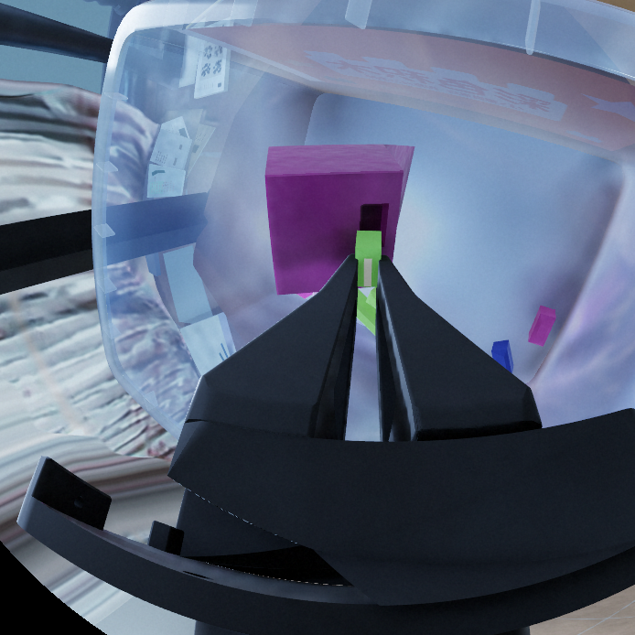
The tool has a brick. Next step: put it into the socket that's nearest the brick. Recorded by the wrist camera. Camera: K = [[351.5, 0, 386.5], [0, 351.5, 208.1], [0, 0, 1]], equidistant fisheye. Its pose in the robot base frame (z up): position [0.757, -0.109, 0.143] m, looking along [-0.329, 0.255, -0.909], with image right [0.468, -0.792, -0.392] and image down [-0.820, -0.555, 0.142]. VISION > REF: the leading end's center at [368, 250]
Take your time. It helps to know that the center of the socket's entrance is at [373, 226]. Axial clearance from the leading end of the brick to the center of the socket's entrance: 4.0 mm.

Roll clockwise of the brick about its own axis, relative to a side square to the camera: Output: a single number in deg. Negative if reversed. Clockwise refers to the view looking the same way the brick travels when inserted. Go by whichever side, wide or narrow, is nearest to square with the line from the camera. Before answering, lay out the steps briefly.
Across its leading end, its midline runs from [357, 250] to [380, 250]
Square to the camera, that would run from [357, 249] to [380, 250]
So it's rolled about 1° counterclockwise
Final answer: -1
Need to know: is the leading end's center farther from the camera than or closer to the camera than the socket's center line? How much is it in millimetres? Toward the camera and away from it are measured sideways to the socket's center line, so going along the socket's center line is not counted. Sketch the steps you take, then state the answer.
Leading end at [368, 250], socket at [373, 226]
Gap along the axis ≈ 4.0 mm
Pushed straight in, it lands at [366, 243]
Its miss has a component of 13.3 px farther from the camera
Scale that way ≈ 2.34 px/mm
Offset = 13.3 / 2.34 = 5.7 mm
Final answer: Farther, 5.7 mm
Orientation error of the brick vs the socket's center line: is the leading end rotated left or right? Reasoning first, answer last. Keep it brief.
Leading end at [368, 250]
10 mm back along its center line: [367, 269]
If it were straight, that would be at [375, 268]
The difference has a component of 7.2 px left
At about 3.14 px/mm, that's 7.2 / 3.14 = 2.3 mm
Its tail end leans asin(2.3 / 10) = 13° that way, so its leading end points right
Final answer: Right
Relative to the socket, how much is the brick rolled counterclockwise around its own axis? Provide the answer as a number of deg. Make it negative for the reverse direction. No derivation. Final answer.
3
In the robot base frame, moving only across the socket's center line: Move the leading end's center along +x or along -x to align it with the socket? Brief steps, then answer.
Move right ≈ 4.5 mm, along [0.71, -0.51, -0.48]
Move farther from the camera ≈ -5.7 mm, along [-0.70, -0.52, -0.49]
x: 4.5 × 0.71 + -5.7 × -0.7 = 7.2 mm
Final answer: +x
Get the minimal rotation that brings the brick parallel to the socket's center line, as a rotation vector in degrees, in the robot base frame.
[12, 5, 5]
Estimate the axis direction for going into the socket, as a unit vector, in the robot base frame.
[0.00, 0.69, -0.73]
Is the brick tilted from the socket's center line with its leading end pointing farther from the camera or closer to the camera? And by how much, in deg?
Farther, 4 deg
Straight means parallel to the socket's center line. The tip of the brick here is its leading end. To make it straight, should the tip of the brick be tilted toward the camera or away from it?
The tip should be tilted 4° toward the camera.
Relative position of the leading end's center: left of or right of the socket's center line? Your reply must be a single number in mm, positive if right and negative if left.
-4.5
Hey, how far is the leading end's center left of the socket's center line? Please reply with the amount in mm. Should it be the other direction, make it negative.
4.5
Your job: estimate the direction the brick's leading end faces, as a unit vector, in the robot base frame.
[0.11, 0.51, -0.85]
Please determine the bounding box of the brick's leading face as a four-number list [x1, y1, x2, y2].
[357, 230, 381, 268]
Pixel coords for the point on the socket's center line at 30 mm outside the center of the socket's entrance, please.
[398, 284]
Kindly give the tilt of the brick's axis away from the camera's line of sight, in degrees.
37 deg
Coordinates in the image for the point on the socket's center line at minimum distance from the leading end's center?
[376, 233]
